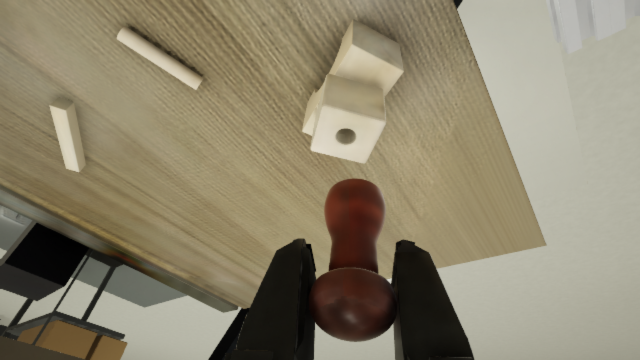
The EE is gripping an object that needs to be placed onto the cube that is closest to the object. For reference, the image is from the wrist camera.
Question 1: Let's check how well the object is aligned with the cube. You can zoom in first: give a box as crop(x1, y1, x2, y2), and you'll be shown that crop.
crop(190, 0, 550, 360)
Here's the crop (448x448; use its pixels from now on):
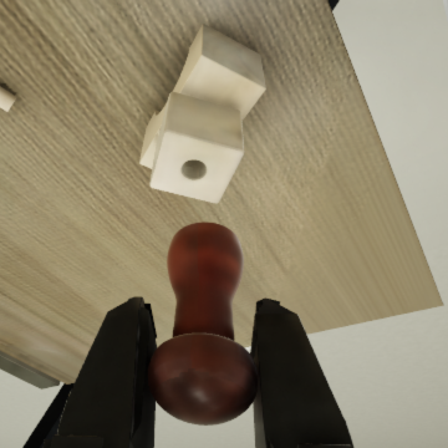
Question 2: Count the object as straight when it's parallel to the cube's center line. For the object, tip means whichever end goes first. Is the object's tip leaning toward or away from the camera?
It's leaning away from the camera.
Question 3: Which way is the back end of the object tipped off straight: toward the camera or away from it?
The back end is tipped toward the camera.
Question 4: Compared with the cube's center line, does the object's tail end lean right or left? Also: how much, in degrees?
left, 0.3 degrees
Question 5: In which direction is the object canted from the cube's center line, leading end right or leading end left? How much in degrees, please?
right, 0.3 degrees
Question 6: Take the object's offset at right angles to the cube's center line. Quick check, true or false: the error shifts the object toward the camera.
False
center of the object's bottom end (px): [205, 247]
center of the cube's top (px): [193, 171]
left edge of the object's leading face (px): [170, 245]
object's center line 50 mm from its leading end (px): [202, 388]
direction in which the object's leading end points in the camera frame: [0.10, -0.66, 0.75]
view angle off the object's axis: 44.2 degrees
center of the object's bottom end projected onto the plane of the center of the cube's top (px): [206, 182]
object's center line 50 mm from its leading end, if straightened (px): [202, 398]
